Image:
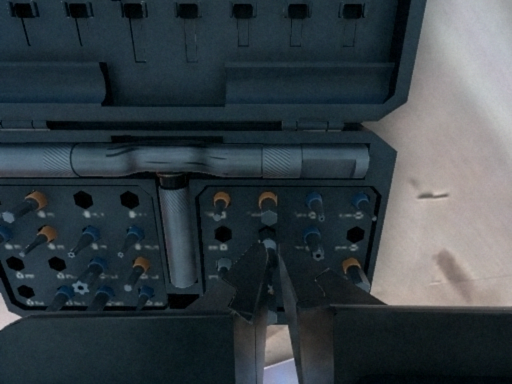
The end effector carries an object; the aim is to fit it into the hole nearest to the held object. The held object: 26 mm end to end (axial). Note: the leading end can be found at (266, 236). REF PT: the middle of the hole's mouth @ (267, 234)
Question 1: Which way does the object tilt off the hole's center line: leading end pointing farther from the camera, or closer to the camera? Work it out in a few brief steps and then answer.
If it were straight, the object would be seen about 31° from end-on
It's seen about 25° from end-on
Its rear end leans 31 - 25 = 6° closer to the camera, so its leading end points farther from the camera
=> farther
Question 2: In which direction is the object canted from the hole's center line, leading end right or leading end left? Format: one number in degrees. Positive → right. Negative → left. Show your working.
Leading end at (266, 236)
20 mm back along its center line: (270, 261)
If it were straight, that would be at (268, 267)
The difference has a component of 2.7 px right
At about 2.94 px/mm, that's 2.7 / 2.94 = 0.9 mm
Its rear end leans asin(0.9 / 20) = 3° that way, so its leading end points left
=> -3
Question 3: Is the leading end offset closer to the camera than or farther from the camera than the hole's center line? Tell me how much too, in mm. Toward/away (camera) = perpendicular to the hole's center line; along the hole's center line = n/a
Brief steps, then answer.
Leading end at (266, 236), hole at (267, 234)
Gap along the axis ≈ 0.6 mm
Pushed straight in, it lands at (266, 235)
Its miss has a component of 1.1 px farther from the camera
Scale that way ≈ 2.13 px/mm
Offset = 1.1 / 2.13 = 0.5 mm
=> farther, 0.5 mm
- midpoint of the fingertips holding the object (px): (269, 260)
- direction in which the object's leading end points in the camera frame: [-0.03, -0.27, 0.96]
